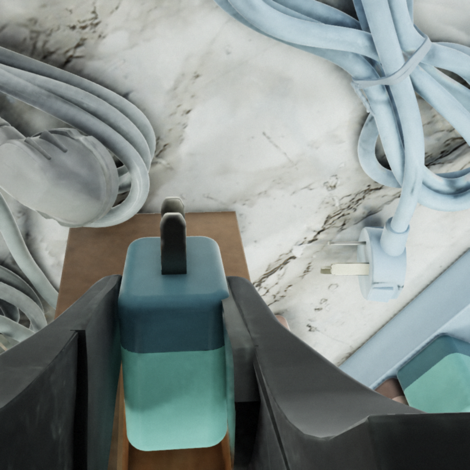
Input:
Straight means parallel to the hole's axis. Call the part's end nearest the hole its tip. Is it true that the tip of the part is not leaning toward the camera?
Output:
No
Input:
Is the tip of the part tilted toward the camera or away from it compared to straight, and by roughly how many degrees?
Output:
Toward the camera, 18°
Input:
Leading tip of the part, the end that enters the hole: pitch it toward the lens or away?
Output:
Away
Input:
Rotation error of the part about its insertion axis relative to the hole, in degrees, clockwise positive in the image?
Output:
+2
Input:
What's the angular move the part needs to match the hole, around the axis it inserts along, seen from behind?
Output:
2 degrees counterclockwise
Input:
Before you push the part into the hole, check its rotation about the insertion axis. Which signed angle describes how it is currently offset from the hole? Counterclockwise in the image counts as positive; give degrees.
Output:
-2°
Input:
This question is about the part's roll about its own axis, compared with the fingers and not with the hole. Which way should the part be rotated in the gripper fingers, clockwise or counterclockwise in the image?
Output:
Clockwise
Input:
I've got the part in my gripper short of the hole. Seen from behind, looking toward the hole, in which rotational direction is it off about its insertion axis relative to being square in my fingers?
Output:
Counter-clockwise
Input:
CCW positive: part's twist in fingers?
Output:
+4°
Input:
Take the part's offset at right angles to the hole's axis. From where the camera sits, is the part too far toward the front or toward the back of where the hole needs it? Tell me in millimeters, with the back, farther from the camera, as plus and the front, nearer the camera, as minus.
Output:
-3.9 mm
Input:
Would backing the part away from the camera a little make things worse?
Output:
No
